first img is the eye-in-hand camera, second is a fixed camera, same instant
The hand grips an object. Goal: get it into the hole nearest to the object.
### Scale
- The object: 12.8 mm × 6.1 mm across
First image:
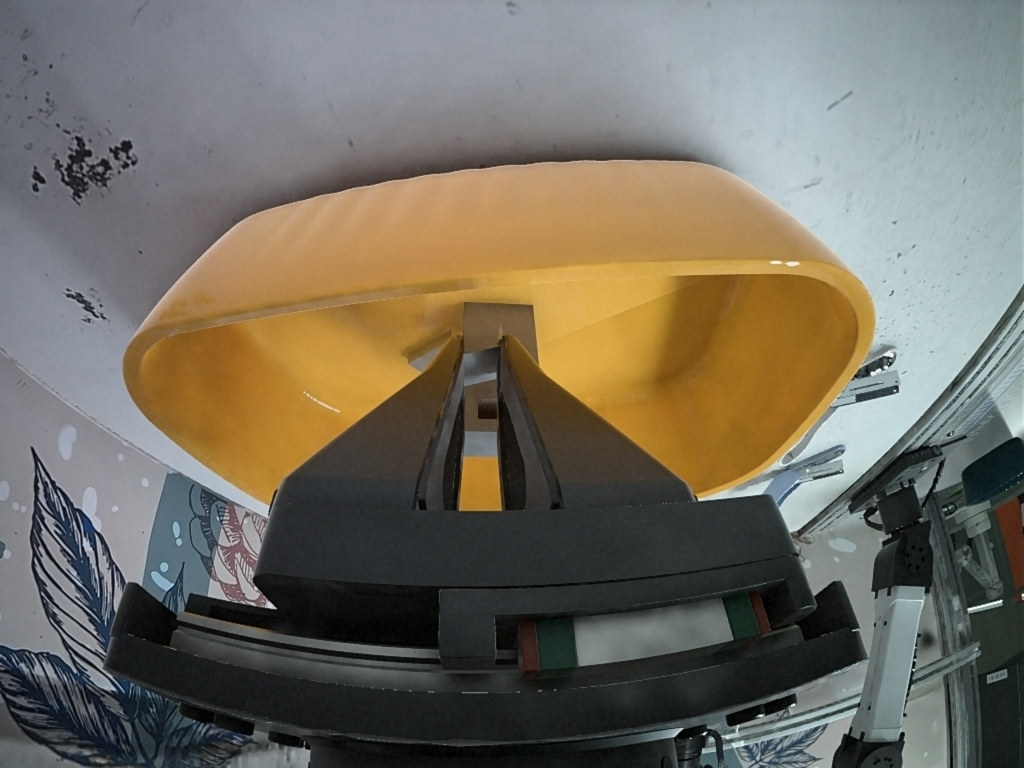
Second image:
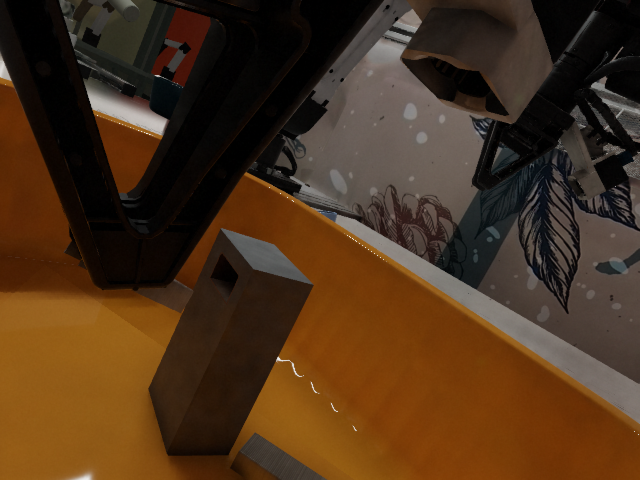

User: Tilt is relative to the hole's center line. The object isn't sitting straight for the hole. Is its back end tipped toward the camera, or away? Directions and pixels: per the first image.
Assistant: Toward

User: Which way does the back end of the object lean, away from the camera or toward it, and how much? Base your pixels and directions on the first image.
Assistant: Toward the camera, 15 degrees.

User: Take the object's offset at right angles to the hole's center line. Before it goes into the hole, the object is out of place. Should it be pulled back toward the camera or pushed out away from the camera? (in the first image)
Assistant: Pulled back

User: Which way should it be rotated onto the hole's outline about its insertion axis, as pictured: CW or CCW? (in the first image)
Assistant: CW

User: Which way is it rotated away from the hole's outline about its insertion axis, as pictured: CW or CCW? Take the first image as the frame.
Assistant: CCW

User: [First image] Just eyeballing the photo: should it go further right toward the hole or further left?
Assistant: It should go further right.

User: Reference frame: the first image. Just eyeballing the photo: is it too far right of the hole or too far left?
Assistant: It's too far left.
